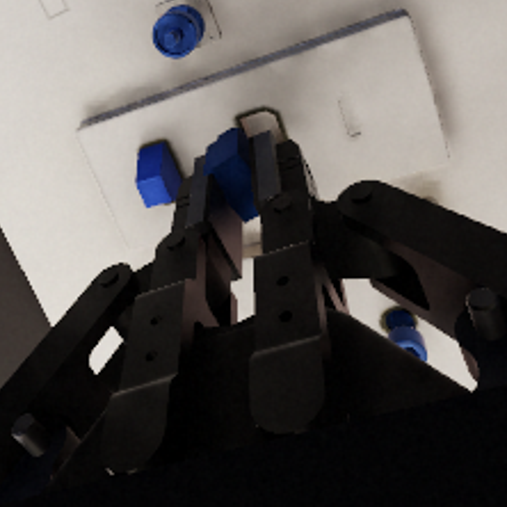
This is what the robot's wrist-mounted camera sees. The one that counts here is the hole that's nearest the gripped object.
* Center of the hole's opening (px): (265, 140)
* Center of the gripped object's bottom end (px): (242, 148)
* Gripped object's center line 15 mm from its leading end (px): (241, 171)
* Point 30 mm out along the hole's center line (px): (261, 176)
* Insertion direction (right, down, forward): [0.15, -0.35, 0.93]
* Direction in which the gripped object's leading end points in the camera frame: [0.07, -0.46, 0.89]
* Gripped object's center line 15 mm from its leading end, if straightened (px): (238, 165)
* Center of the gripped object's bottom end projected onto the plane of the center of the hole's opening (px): (243, 142)
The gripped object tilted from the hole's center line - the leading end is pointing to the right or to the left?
Left
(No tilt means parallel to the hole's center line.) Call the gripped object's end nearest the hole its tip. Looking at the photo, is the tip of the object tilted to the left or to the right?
To the left.
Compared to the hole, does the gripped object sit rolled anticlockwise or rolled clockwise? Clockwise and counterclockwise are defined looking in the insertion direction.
Anticlockwise
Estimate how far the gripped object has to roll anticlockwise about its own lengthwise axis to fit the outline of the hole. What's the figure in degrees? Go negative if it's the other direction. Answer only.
-15.6
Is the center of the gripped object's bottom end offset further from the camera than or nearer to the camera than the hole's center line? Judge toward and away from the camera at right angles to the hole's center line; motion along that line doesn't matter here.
Further
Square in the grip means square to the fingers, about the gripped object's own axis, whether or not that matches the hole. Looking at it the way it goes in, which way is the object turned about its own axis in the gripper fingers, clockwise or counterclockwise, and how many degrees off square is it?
12.5° counterclockwise
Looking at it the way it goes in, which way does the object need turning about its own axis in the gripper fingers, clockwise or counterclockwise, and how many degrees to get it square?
12.5° clockwise
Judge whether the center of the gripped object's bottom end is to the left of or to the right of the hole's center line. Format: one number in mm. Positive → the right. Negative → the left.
-7.2
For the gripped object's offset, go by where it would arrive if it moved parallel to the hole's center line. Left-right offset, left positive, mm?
7.2 mm
